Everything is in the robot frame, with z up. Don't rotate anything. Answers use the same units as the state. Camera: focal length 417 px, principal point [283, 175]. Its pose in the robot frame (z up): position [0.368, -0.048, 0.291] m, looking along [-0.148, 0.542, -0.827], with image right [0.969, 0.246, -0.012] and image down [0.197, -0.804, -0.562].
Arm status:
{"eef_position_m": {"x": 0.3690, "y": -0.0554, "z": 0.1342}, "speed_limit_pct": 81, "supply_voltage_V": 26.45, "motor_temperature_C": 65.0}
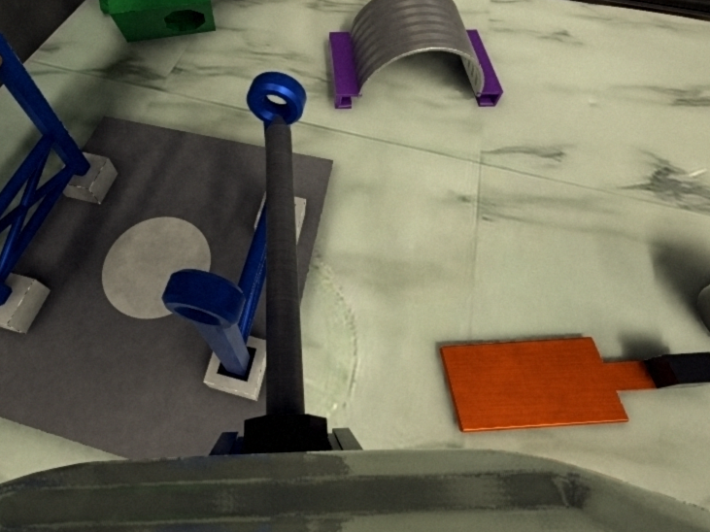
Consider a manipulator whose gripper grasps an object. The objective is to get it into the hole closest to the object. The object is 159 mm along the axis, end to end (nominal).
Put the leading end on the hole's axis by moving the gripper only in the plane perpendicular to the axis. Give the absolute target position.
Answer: {"x": 0.3662, "y": -0.0554, "z": 0.1384}
